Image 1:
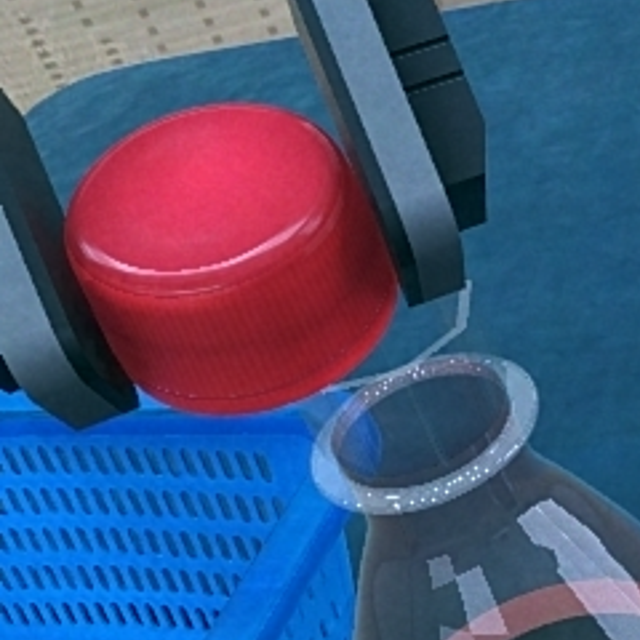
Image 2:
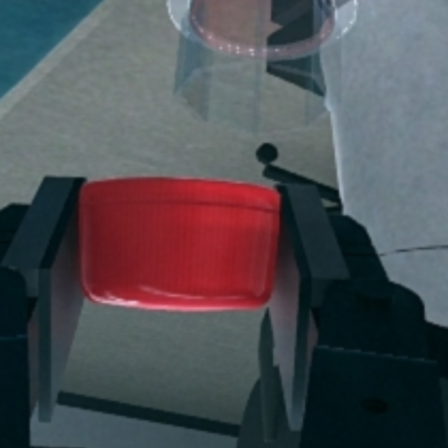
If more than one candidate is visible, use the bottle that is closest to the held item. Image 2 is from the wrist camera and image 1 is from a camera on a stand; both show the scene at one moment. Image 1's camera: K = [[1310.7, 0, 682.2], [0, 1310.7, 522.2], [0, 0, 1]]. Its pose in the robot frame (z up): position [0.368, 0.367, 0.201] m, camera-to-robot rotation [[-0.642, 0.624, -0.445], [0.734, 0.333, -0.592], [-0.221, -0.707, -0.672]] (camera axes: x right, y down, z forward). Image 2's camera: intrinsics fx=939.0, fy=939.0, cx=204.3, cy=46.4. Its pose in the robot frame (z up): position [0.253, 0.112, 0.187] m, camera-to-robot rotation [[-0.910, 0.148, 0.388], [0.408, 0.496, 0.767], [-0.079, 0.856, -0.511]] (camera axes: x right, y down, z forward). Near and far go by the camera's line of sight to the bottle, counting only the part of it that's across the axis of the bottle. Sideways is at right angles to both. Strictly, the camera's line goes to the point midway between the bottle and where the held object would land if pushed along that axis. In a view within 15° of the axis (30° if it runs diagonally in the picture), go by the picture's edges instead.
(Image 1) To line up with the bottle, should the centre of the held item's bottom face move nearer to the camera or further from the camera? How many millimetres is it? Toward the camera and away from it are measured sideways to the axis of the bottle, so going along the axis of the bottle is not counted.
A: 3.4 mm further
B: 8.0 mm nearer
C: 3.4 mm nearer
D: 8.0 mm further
D

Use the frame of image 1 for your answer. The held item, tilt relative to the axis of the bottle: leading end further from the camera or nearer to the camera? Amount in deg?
15 degrees further

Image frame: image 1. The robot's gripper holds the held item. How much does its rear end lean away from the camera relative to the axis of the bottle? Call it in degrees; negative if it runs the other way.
-15

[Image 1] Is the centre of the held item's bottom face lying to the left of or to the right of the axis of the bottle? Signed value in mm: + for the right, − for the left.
-11.2

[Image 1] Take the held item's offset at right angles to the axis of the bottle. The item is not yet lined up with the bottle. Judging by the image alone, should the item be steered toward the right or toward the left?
Toward the right

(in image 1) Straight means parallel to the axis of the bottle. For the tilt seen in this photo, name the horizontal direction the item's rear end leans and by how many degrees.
Right, 2°

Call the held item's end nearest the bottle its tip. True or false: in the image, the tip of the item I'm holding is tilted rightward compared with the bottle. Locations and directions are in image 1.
False
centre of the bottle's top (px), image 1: (375, 325)
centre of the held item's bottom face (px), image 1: (259, 307)
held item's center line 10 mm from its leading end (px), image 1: (227, 243)
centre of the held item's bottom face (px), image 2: (180, 190)
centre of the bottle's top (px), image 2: (256, 101)
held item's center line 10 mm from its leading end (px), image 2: (178, 254)
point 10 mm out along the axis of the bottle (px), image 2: (253, 159)
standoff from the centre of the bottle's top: 12.7 mm
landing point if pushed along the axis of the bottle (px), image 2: (187, 119)
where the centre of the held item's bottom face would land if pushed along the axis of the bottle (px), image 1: (305, 394)
